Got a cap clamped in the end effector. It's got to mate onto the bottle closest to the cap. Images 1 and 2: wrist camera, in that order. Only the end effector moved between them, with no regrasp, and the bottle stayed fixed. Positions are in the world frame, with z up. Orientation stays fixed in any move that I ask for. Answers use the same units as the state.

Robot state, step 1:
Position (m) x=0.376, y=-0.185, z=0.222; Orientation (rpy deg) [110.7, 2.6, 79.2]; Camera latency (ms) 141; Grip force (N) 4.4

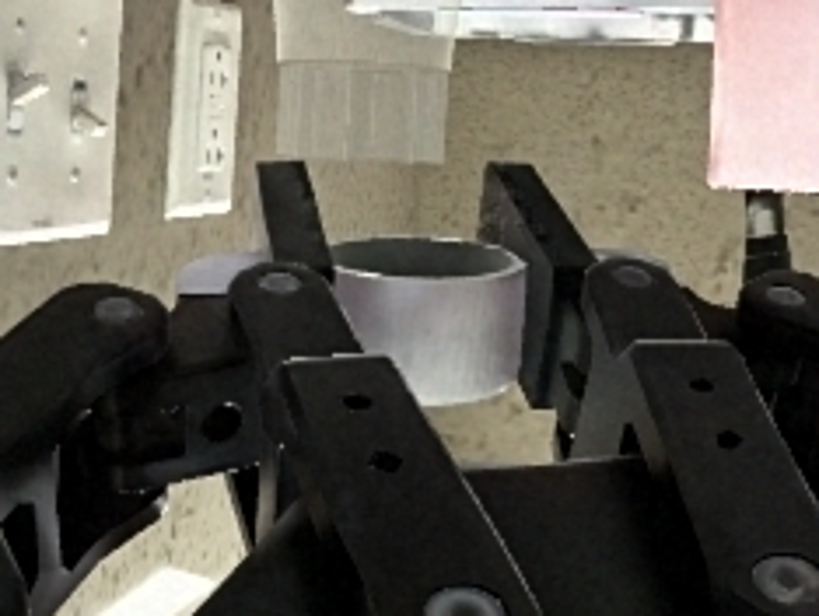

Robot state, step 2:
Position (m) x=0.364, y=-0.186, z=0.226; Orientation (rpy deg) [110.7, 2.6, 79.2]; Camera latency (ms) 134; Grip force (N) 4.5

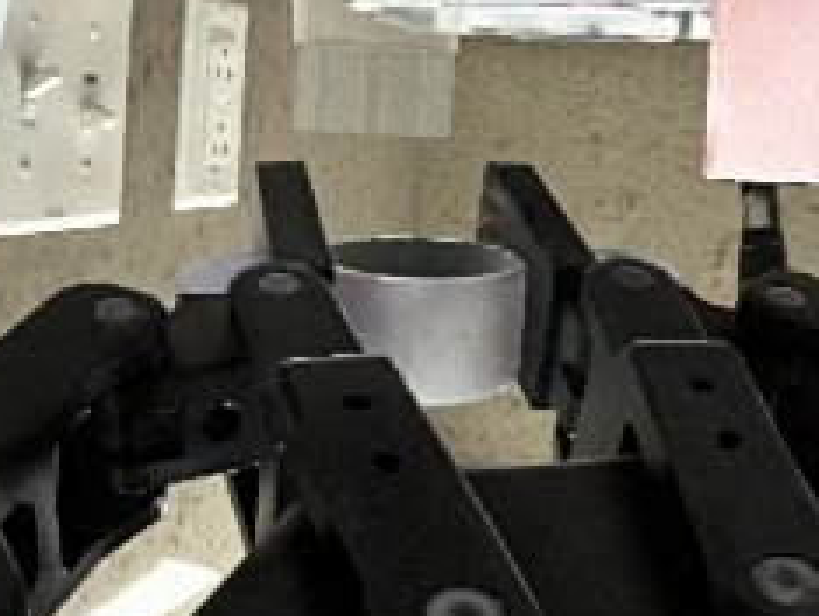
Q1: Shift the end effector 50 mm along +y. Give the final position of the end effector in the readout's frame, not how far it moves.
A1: x=0.364, y=-0.136, z=0.226
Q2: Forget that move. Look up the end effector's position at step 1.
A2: x=0.376, y=-0.185, z=0.222
